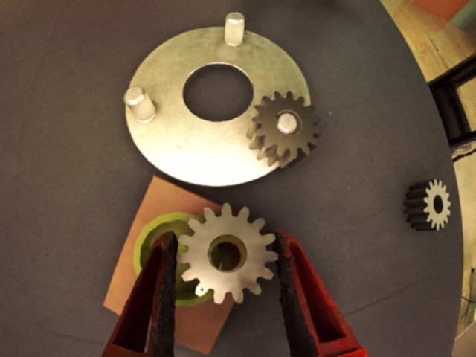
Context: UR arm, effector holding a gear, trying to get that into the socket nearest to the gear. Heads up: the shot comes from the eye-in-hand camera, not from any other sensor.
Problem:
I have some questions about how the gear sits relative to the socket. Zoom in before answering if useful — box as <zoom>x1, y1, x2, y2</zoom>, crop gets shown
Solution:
<zoom>70, 70, 350, 350</zoom>
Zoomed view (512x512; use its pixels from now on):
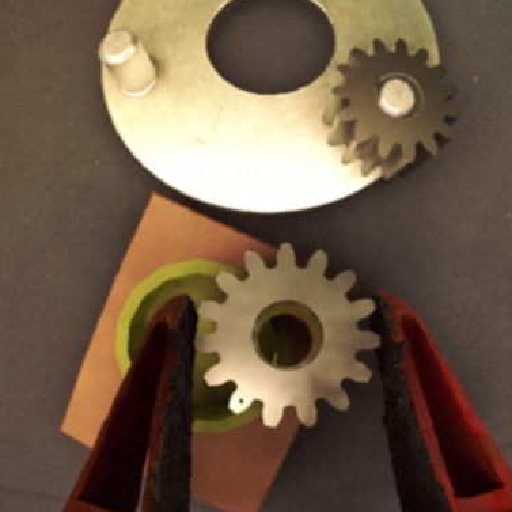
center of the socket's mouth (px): [199, 349]
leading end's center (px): [285, 340]
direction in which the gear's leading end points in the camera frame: [-0.07, 0.38, 0.92]
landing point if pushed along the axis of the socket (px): [284, 336]
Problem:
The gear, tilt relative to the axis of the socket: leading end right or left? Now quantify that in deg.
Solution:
0°
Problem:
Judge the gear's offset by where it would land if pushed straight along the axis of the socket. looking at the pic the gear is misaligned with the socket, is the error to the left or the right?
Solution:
to the right
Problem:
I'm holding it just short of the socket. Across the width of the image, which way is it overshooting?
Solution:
To the right.
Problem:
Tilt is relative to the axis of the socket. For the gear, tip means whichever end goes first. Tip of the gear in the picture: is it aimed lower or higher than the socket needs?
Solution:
lower
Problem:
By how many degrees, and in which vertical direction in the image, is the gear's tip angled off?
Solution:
12° down
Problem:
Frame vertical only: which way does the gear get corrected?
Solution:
Toward the bottom
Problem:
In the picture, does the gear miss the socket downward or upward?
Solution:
It misses upward in the picture.
